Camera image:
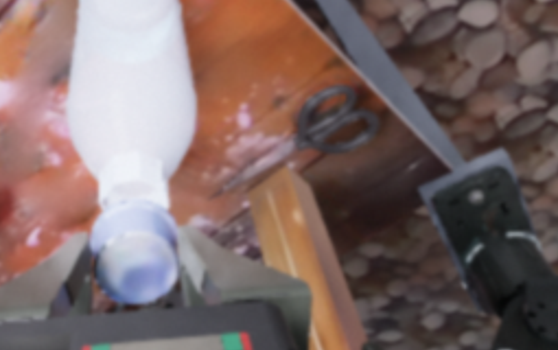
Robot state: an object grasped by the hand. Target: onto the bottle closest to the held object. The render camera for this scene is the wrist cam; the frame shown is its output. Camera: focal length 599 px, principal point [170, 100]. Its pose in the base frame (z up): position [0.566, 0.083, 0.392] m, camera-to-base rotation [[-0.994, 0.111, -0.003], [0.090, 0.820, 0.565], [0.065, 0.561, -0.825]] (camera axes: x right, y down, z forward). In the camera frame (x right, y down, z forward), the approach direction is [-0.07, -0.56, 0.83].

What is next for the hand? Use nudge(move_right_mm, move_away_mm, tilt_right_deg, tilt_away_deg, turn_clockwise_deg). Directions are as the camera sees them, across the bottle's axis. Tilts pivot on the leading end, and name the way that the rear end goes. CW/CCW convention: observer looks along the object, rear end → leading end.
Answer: nudge(-0.1, -5.7, -1, 14, 0)

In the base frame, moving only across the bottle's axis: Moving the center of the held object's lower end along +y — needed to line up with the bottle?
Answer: no

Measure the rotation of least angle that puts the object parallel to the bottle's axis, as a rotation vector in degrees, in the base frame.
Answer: [-14, 2, 0]

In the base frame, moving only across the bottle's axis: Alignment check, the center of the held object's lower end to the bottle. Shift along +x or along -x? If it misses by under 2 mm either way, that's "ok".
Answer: ok

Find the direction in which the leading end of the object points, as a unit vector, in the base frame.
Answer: [0.04, 0.24, -0.97]

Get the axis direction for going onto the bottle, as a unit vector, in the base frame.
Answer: [0.00, 0.00, -1.00]

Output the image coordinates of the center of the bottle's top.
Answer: [134, 203]

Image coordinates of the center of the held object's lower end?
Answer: [135, 237]

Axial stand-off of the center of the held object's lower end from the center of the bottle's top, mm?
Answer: 12.4 mm

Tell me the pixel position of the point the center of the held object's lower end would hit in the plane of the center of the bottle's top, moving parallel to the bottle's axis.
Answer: [134, 214]
